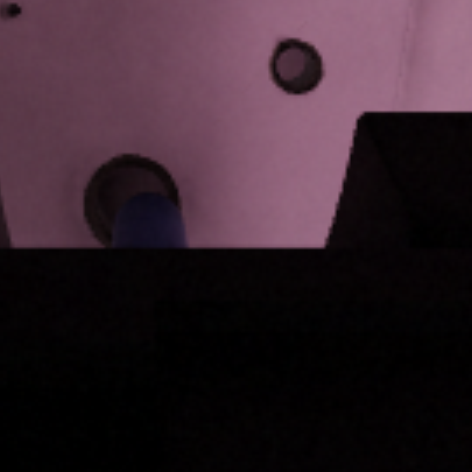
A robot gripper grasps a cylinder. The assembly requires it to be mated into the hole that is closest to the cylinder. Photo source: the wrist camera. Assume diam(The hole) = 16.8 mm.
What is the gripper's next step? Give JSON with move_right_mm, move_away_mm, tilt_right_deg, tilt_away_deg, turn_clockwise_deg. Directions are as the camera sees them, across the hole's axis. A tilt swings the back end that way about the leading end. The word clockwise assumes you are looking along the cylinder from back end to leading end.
{"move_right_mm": -3.7, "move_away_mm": -4.0, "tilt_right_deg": 0, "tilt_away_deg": 0, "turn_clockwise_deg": 0}
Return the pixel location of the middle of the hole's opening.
[132, 204]
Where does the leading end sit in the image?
[149, 228]
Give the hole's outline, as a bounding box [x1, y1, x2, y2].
[95, 166, 168, 242]
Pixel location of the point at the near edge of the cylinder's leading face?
[147, 191]
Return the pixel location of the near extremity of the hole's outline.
[130, 165]
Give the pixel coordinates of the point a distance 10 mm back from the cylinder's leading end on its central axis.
[149, 245]
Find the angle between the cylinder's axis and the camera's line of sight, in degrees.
19°
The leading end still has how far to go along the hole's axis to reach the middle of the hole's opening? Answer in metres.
Can't tell exactly at this size: probably 0.0000 to 0.0110 m. A closer look would settle it.
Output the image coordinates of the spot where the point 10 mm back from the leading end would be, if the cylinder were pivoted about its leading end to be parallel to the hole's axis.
[150, 244]
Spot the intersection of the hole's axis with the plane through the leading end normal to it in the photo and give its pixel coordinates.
[132, 210]
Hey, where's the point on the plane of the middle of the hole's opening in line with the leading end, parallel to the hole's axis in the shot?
[148, 221]
